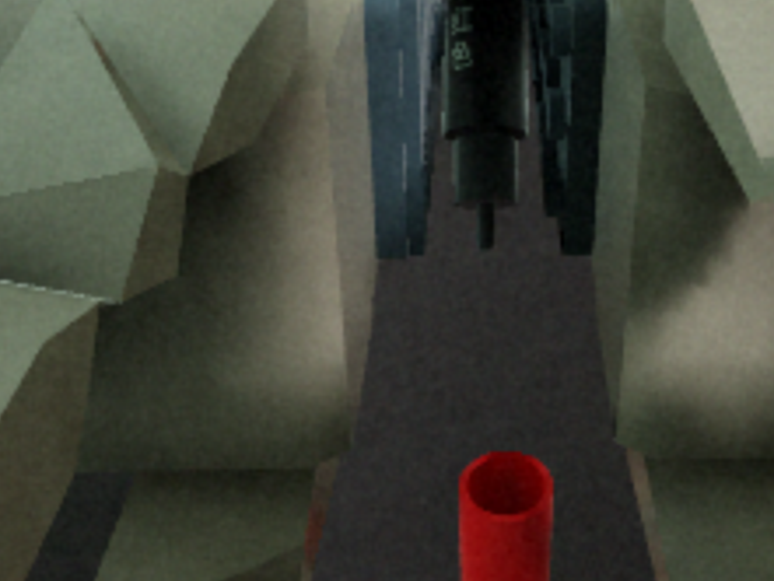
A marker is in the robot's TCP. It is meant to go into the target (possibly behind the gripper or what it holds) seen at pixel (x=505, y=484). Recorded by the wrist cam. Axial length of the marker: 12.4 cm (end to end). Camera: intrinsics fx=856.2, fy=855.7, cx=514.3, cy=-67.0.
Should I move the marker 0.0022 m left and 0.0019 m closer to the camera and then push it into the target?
No. That move goes the wrong way. Tilt the marker's back end 33° closer to the camera, pivoting on its leading end. Move the marker 0.0022 m right and 0.0019 m closer to the camera. Then slide it straight in.
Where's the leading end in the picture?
(485, 252)
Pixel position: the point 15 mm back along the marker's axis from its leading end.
(485, 105)
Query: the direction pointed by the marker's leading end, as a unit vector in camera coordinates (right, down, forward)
[0.02, 0.89, -0.46]
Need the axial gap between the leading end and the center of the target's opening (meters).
0.0237
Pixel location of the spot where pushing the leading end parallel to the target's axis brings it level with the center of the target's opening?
(484, 471)
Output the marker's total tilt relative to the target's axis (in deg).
33
